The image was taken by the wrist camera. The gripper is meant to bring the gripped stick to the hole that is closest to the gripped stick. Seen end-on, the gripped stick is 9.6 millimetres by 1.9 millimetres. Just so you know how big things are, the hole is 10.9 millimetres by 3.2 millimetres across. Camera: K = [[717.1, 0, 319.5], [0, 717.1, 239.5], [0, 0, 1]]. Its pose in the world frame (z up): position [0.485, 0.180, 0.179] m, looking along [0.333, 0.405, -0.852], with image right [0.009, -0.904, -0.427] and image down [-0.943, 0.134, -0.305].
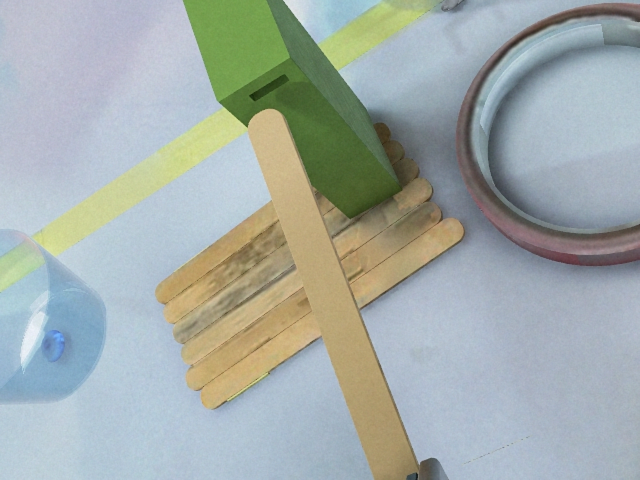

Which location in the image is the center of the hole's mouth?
(269, 87)

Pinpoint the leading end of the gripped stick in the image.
(261, 112)

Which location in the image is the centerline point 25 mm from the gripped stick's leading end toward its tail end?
(296, 206)

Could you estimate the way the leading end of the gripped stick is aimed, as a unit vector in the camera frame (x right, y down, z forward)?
[-0.34, -0.90, 0.28]

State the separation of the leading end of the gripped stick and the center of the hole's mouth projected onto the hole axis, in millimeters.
13.6

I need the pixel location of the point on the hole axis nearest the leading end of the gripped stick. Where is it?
(284, 128)

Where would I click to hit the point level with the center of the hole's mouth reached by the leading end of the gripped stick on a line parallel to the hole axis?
(246, 71)

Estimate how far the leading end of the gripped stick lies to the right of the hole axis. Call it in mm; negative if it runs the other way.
-3.9

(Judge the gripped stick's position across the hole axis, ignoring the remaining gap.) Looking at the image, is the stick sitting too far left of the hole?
Yes

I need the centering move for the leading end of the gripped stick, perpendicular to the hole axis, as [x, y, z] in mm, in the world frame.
[0.4, -1.1, -9.6]

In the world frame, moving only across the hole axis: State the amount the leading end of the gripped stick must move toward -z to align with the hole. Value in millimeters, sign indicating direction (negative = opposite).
9.6

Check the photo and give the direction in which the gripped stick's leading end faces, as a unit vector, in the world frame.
[0.94, 0.30, 0.18]

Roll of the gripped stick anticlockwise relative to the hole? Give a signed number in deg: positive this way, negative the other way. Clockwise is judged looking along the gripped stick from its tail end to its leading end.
-1

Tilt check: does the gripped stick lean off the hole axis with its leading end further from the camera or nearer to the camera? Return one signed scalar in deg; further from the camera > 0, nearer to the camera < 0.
-11

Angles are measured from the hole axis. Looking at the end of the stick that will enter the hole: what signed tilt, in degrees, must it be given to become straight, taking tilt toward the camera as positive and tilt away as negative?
-11°

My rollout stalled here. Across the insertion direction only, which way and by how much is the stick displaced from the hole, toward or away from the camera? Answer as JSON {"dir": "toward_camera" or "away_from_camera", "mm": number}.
{"dir": "toward_camera", "mm": 8.9}

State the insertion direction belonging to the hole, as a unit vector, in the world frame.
[0.93, 0.36, 0.00]
